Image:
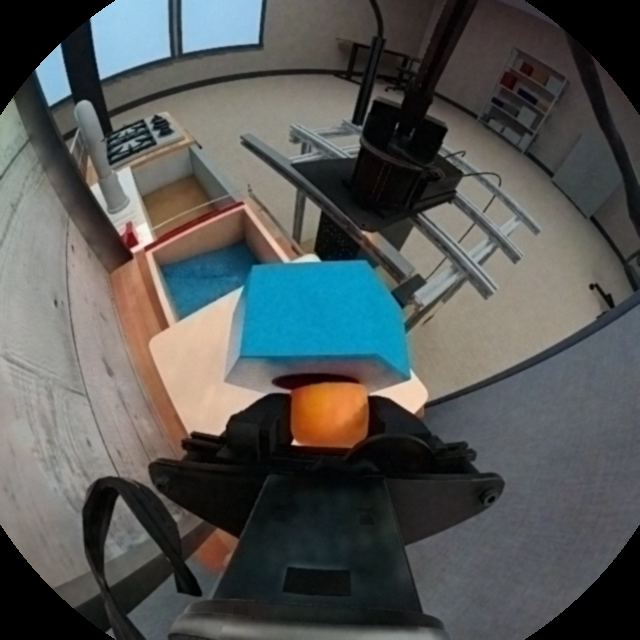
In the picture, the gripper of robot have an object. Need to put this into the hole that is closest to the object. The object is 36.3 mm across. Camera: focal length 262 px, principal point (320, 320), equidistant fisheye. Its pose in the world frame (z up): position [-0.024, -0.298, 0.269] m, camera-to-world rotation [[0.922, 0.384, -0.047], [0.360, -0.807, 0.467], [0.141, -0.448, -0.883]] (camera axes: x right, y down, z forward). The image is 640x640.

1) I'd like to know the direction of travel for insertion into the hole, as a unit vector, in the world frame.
[-0.37, 0.93, 0.00]
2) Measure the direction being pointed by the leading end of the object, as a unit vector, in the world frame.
[-0.42, 0.91, 0.00]
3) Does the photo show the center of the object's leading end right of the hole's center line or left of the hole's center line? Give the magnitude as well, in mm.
5.9 mm right
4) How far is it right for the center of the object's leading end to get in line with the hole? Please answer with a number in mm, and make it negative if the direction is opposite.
-5.9
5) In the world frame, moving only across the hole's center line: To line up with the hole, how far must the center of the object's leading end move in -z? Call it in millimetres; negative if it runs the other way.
-0.9
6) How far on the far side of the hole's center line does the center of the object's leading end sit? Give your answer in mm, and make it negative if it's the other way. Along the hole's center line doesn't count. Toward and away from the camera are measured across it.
1.8
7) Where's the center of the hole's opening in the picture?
(315, 384)
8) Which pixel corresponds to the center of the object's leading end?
(327, 388)
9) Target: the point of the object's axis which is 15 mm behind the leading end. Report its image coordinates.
(330, 419)
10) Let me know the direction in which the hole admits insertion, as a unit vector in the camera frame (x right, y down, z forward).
[0.00, -0.89, 0.45]
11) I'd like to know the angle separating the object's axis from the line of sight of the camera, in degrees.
79
